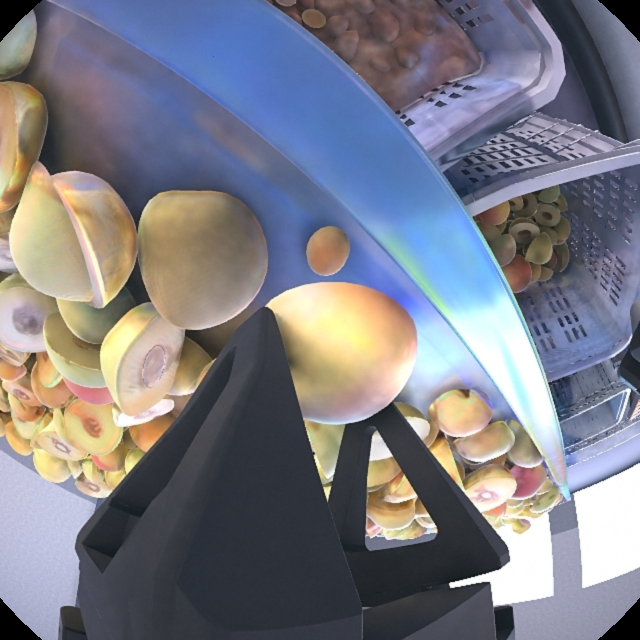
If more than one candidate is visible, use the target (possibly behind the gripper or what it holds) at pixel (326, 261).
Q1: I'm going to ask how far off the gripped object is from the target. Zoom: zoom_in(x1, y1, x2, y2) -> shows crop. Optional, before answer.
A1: zoom_in(230, 200, 480, 450)
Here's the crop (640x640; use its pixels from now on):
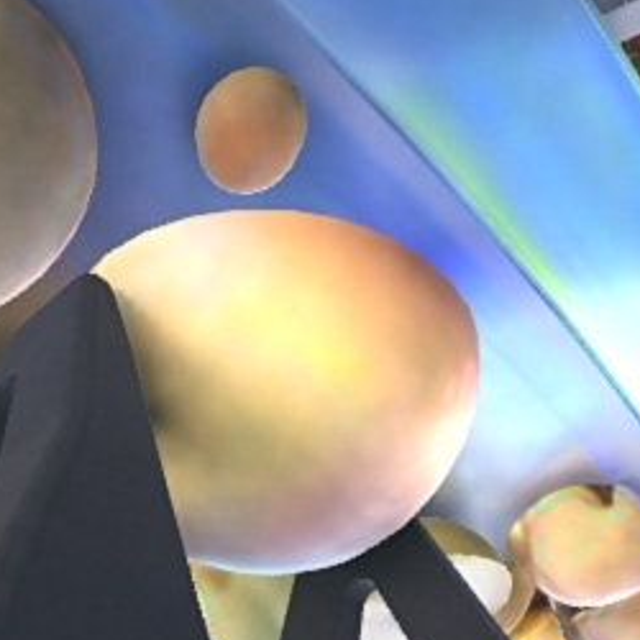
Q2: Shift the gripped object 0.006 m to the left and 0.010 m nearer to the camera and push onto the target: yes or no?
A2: No. Swing the gripped object's back end 2° to the left, pivoting on its leading end. Then make that move, and push it straight on.
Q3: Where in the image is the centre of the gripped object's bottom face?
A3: (266, 375)
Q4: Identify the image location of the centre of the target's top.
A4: (247, 158)
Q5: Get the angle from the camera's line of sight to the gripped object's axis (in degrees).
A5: 51°
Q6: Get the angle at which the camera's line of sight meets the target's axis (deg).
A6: 35°
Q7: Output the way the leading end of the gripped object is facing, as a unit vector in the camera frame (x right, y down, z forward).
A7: [0.05, -0.71, 0.70]
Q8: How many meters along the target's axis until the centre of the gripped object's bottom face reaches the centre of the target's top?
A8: 0.034 m
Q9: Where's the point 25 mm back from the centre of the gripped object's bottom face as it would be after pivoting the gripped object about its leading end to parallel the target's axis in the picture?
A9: (254, 546)
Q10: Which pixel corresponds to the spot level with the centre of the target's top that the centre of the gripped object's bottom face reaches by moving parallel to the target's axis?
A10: (277, 212)
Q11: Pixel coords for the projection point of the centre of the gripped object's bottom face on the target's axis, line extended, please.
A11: (228, 318)
